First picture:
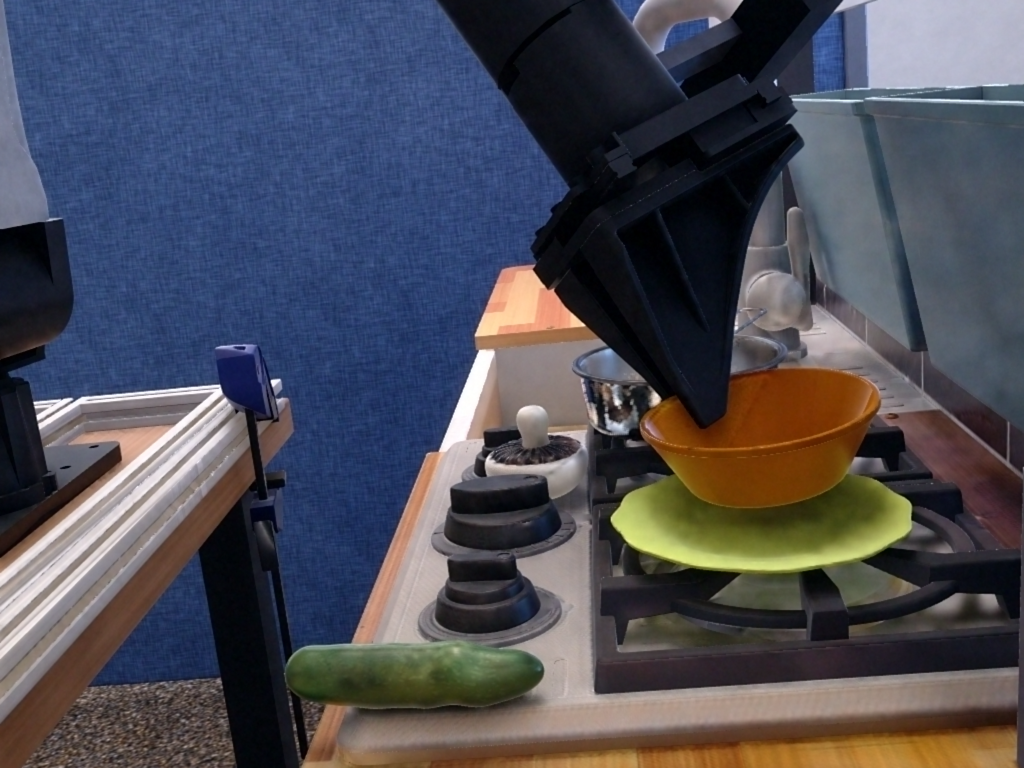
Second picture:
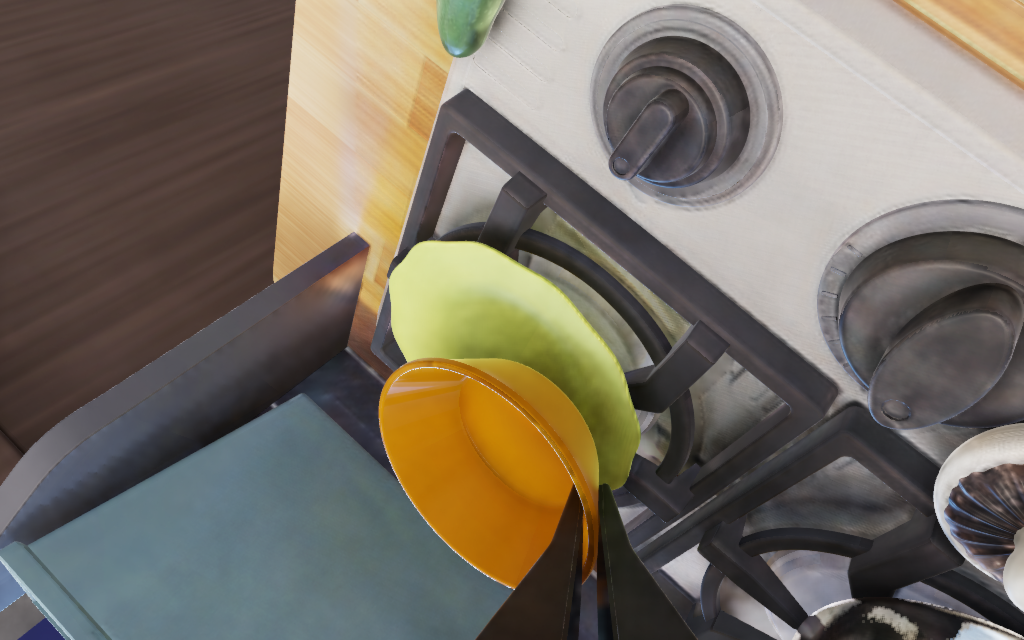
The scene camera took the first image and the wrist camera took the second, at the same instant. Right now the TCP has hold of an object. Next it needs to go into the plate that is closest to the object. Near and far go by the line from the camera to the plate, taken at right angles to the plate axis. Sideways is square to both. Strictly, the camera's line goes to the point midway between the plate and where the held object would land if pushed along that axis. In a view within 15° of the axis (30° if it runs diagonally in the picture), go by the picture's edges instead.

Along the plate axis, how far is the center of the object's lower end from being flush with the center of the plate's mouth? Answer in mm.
6 mm

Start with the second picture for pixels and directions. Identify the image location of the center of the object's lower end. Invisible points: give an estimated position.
(528,431)

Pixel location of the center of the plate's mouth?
(498,380)

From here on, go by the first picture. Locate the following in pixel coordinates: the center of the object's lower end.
(767,478)

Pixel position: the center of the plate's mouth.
(772,514)

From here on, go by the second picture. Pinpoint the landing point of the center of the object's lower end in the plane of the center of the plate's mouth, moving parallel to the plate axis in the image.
(539,419)

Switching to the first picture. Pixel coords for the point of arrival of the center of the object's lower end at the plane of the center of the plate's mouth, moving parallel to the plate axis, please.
(768,495)

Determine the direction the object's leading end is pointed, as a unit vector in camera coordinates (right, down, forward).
[0.18, 0.95, 0.26]

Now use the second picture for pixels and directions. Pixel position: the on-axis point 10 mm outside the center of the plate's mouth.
(479,398)

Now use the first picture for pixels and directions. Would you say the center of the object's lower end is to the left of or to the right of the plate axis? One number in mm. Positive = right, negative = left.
-1

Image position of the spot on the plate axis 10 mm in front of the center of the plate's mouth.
(770,485)

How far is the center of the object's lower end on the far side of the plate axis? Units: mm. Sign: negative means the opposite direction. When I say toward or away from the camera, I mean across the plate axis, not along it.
18

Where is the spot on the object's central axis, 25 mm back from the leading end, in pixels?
(758,410)

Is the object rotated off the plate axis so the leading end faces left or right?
right

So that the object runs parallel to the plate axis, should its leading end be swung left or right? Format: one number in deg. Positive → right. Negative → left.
-4.2

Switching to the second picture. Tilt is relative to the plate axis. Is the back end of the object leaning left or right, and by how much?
Left, 2.7°

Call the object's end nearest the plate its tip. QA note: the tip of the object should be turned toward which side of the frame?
Left
